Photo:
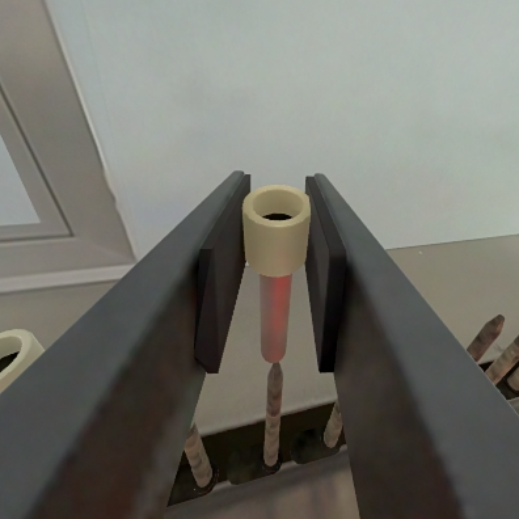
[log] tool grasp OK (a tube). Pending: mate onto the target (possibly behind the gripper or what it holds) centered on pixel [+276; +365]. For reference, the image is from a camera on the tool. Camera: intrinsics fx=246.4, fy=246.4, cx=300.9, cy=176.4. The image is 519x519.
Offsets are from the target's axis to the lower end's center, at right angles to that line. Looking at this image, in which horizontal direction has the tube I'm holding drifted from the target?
To the left.

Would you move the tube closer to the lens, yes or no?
No

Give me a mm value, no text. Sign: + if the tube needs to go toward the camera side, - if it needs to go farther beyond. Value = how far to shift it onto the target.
-3.0

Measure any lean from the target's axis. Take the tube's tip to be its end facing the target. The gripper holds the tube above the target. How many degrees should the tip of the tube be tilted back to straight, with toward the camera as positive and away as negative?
+2°
